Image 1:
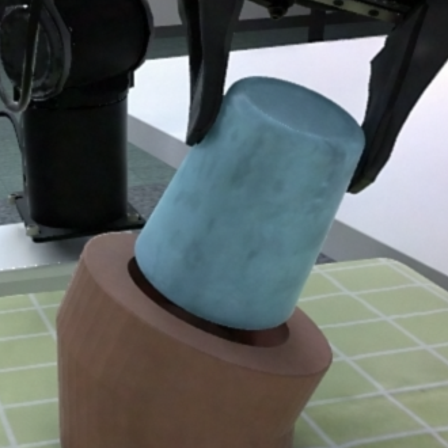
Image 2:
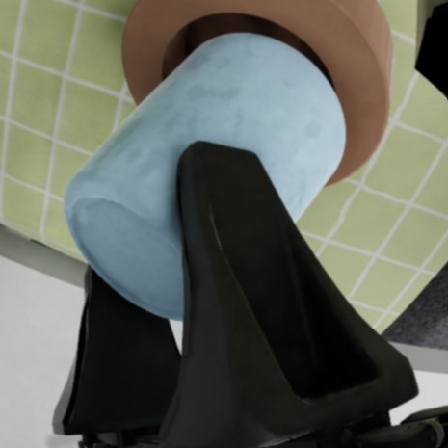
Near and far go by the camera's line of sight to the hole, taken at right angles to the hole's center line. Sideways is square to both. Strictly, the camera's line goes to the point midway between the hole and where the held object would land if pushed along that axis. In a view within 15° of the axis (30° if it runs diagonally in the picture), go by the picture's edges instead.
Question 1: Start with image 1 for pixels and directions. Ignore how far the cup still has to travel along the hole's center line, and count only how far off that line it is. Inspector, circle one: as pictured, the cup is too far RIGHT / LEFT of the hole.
Left
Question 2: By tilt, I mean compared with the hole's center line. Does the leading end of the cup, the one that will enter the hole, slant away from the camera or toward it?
away
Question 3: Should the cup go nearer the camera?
Yes
